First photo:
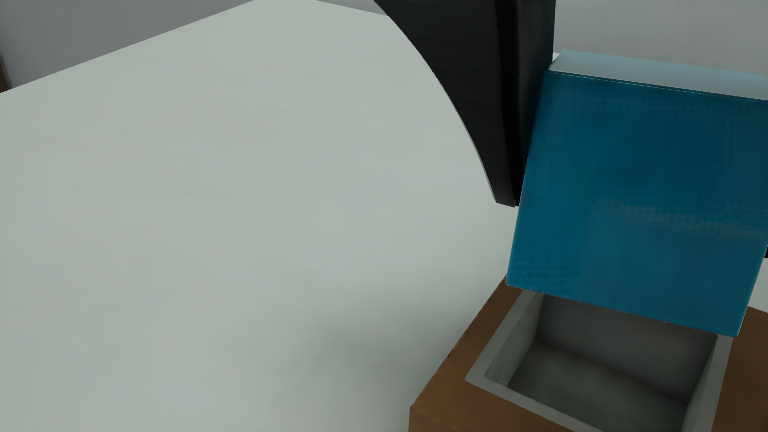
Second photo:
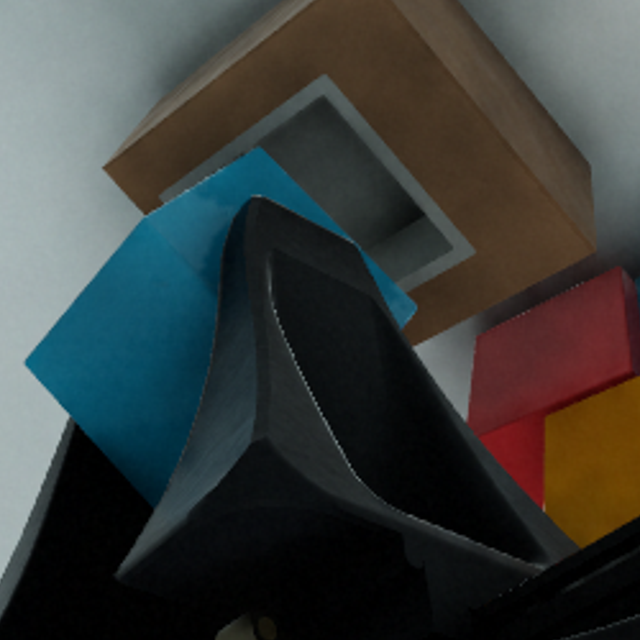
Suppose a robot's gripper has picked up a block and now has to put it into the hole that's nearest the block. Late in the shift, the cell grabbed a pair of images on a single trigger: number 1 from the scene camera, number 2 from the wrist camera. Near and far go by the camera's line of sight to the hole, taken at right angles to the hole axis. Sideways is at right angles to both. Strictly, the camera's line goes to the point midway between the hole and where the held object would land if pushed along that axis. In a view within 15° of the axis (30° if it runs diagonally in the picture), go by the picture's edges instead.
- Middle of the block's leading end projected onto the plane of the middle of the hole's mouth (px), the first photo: (593, 347)
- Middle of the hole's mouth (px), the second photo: (311, 223)
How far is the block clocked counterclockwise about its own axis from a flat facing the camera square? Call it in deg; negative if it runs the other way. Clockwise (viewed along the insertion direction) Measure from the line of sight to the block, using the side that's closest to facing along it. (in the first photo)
5
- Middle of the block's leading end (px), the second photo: (273, 289)
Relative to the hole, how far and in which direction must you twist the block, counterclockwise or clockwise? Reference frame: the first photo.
Twist it 12° clockwise.
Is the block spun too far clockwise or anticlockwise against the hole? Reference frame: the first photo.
anticlockwise
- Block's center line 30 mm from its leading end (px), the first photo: (652, 122)
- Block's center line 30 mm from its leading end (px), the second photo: (193, 362)
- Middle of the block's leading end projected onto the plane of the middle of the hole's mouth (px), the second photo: (298, 228)
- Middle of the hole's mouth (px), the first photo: (605, 354)
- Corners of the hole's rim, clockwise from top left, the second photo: (176, 199), (323, 93), (455, 248), (300, 336)
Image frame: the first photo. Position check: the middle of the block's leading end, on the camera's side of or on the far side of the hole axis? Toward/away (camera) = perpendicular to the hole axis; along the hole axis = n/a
Far side
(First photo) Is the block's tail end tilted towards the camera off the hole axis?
No
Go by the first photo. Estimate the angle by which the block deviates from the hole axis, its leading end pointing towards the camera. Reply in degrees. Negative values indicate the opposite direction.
14
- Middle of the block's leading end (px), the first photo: (616, 268)
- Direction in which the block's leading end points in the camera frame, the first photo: [-0.09, 0.93, 0.36]
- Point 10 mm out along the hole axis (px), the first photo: (615, 321)
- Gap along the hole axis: 22.8 mm
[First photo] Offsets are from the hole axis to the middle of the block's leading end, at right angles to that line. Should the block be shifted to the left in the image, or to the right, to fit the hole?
It should be shifted to the right.
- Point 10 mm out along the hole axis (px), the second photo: (300, 248)
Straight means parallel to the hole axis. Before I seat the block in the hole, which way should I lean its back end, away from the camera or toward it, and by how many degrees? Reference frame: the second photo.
Away from the camera, by 4 degrees.
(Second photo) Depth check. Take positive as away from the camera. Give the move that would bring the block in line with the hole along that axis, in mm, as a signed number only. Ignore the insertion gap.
-2.1
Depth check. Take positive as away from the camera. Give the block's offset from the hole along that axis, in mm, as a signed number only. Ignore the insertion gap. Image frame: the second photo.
+2.1
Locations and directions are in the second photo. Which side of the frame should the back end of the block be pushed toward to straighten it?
Right
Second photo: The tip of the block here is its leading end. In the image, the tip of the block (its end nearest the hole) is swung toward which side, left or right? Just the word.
right
